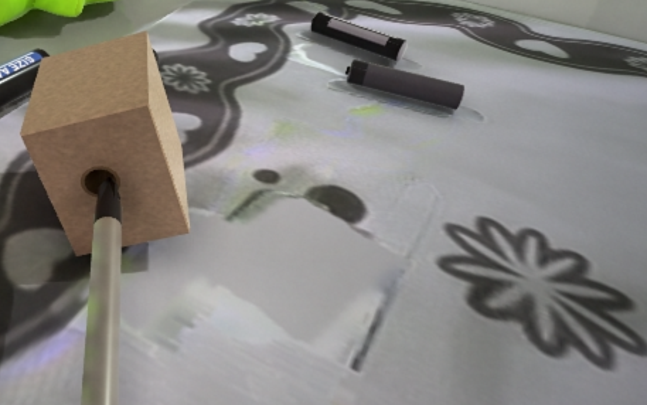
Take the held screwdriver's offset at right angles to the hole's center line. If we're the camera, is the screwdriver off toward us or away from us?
toward us
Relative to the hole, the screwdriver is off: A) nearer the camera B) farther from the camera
A
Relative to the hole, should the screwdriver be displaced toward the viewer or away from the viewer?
Away from the viewer
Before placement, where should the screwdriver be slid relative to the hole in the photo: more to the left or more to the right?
It should be slid more to the left.
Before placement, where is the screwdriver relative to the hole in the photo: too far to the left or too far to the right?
It's too far to the right.
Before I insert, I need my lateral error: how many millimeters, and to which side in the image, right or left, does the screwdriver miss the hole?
2.2 mm, right
